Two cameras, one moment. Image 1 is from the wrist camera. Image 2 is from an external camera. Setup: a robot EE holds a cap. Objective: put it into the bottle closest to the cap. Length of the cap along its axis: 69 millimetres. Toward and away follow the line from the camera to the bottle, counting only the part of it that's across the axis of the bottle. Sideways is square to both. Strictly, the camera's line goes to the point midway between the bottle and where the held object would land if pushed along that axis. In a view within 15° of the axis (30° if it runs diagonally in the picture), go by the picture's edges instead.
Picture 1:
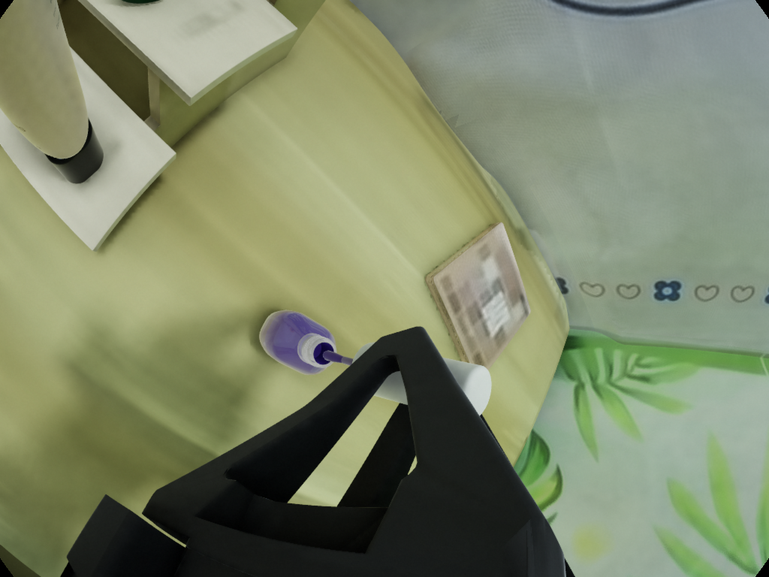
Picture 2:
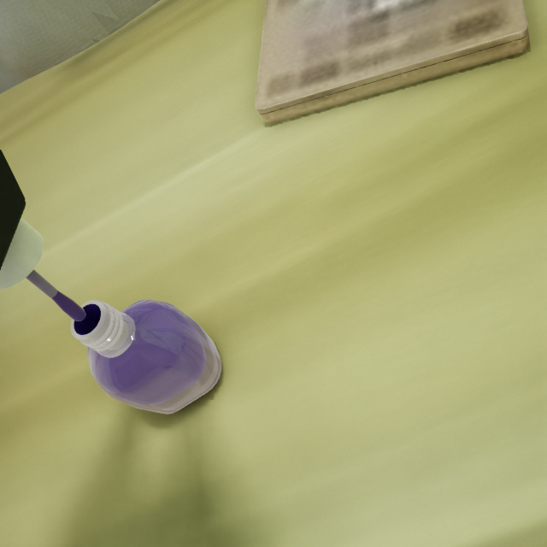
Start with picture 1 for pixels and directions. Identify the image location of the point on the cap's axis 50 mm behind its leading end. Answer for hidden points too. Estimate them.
(422, 380)

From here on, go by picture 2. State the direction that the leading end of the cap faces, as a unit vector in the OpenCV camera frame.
[0.34, 0.55, 0.76]

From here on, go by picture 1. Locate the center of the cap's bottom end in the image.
(325, 354)

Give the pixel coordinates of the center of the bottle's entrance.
(324, 353)

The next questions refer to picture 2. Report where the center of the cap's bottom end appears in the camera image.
(81, 316)

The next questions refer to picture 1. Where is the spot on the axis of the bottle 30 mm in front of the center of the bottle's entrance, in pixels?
(362, 369)

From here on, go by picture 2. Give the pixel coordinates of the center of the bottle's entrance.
(87, 319)

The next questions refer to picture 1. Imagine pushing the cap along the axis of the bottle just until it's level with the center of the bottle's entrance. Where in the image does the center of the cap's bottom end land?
(323, 353)

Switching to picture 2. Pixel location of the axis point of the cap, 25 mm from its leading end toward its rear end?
(20, 266)

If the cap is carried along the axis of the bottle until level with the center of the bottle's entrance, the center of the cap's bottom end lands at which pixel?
(86, 319)

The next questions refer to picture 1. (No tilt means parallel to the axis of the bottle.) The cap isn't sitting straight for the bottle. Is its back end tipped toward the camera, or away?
Away

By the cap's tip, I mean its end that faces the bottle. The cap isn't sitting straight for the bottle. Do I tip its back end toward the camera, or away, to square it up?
Toward

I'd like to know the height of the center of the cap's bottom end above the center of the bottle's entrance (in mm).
2 mm

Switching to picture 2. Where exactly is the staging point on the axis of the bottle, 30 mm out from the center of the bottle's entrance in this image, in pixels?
(3, 271)

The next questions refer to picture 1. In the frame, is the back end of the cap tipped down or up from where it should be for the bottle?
up
